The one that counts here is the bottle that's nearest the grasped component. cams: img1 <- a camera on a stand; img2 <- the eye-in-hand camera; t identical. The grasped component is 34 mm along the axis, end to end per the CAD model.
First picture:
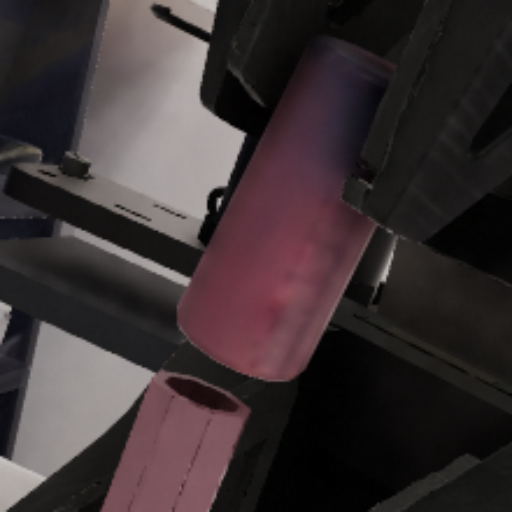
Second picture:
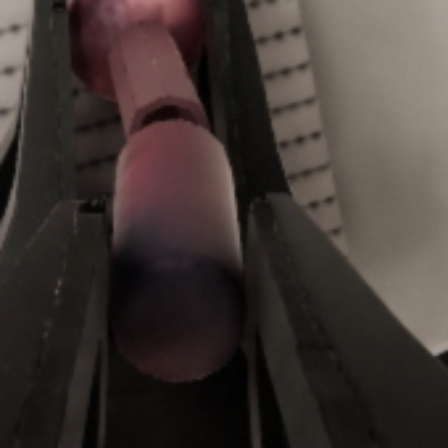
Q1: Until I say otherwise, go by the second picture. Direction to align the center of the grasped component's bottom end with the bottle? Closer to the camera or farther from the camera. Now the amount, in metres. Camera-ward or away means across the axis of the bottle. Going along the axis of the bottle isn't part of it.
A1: 0.0023 m closer

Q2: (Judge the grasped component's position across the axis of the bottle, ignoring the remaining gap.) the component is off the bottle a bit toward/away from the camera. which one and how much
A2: away, 2.3 mm

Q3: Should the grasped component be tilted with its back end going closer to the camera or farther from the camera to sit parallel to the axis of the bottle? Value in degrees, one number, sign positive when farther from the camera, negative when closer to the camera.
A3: 8

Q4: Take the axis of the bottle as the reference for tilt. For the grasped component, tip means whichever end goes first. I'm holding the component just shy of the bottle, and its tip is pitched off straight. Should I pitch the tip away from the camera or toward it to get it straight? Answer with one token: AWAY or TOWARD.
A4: TOWARD

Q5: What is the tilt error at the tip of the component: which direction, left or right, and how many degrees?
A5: Right, 7°

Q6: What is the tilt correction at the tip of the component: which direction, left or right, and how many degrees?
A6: Left, 7°
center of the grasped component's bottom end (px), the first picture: (237, 345)
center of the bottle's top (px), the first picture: (202, 393)
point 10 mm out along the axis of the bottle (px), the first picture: (233, 312)
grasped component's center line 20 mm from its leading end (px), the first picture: (316, 187)
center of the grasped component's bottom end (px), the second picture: (173, 172)
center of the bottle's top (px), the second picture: (169, 133)
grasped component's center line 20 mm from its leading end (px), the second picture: (175, 249)
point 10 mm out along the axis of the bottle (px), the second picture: (181, 170)
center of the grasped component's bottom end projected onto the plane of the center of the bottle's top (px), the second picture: (165, 149)
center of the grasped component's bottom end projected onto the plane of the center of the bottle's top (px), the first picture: (218, 395)

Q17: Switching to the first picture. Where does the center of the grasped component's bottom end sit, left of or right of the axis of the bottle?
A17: right

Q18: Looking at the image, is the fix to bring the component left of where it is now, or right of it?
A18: The fix is to bring it left.

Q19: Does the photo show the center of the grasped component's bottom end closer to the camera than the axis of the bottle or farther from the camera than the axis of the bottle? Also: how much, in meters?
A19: 0.0019 m farther

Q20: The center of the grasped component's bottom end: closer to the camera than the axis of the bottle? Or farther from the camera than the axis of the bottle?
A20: farther
